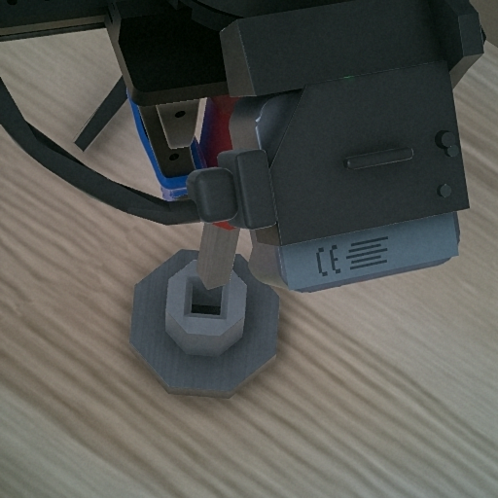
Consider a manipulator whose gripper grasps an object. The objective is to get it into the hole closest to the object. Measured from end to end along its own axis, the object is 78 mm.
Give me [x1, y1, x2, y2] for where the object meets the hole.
[130, 210, 330, 410]
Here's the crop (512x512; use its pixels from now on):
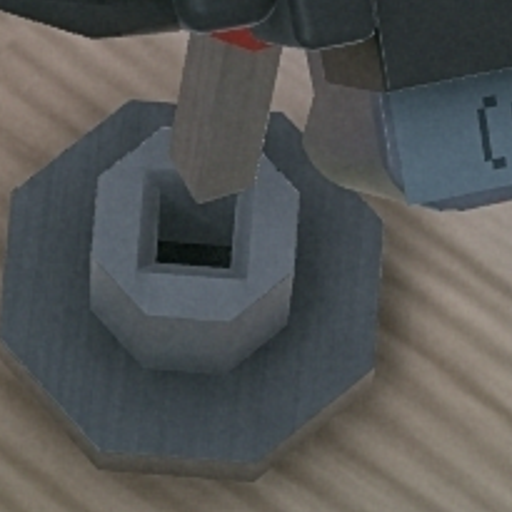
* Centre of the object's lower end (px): (209, 178)
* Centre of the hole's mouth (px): (195, 223)
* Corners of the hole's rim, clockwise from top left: (149, 172), (250, 180), (242, 275), (140, 267)
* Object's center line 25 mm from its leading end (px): (236, 37)
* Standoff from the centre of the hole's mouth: 28.0 mm
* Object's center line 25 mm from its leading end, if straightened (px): (215, 98)
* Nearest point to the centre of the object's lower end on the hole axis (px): (201, 140)
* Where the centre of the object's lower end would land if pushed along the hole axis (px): (203, 260)
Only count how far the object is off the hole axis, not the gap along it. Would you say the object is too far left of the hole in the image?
No
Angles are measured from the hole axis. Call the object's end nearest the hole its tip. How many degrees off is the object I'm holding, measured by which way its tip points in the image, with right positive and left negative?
-4°
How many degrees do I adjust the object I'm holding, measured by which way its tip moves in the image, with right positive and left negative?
4°
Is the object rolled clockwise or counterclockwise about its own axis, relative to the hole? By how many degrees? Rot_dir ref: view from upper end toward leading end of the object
Counterclockwise, 29°
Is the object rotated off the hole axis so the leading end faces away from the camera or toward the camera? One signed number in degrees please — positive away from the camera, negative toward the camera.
-18
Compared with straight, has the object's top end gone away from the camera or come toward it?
Away
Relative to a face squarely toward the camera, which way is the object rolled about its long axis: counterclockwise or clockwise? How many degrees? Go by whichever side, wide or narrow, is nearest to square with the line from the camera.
Counterclockwise, 34°
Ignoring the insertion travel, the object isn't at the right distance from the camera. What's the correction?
Move it farther from the camera.
